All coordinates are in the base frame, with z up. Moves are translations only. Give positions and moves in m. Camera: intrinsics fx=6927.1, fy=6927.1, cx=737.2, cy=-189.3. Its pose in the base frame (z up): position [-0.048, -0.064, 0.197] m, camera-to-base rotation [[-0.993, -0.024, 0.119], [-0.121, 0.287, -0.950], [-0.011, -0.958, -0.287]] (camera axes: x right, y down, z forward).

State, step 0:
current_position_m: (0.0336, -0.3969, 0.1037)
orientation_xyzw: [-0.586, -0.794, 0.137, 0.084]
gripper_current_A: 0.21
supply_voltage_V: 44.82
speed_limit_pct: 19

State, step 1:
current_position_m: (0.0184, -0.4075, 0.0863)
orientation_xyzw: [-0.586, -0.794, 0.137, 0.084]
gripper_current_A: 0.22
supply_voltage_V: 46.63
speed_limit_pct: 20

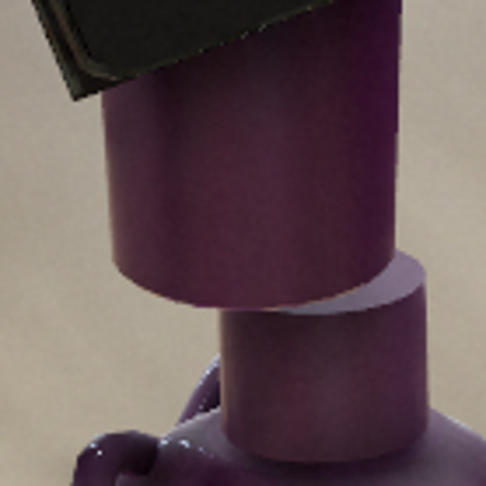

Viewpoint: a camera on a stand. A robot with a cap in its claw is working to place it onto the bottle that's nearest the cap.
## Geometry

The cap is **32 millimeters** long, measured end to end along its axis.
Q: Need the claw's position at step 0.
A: (0.0336, -0.3969, 0.1037)

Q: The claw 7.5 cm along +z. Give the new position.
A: (0.0184, -0.4075, 0.1613)

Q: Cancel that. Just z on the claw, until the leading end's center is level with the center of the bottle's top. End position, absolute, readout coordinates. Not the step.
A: (0.0184, -0.4075, 0.0822)

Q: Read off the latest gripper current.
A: 0.22 A
